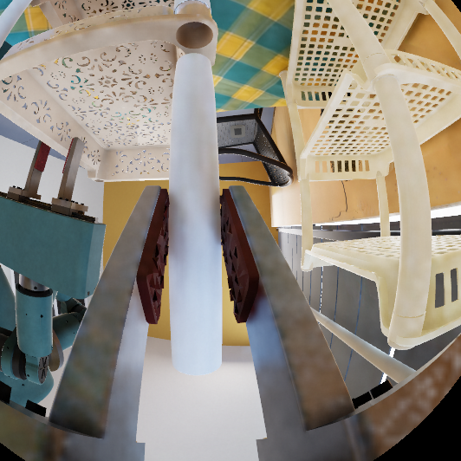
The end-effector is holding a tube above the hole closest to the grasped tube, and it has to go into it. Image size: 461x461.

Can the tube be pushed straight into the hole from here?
Not yet. Shift the tube 8.8 mm toward the camera. Then push it straight in.

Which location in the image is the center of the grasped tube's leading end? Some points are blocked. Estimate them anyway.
(193, 64)

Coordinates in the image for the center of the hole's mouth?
(194, 35)

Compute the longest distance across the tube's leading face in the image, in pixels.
35 px

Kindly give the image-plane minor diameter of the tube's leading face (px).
23 px

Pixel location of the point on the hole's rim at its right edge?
(213, 35)

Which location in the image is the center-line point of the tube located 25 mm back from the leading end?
(193, 110)

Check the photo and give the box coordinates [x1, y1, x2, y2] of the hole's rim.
[175, 21, 213, 48]

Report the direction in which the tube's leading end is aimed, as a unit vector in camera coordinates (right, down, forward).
[-0.01, -0.98, 0.18]

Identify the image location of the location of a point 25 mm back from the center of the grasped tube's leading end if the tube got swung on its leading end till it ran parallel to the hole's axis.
(194, 110)

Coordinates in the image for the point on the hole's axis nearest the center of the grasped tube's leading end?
(194, 50)

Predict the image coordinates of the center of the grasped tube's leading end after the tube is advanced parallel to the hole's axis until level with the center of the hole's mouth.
(193, 49)
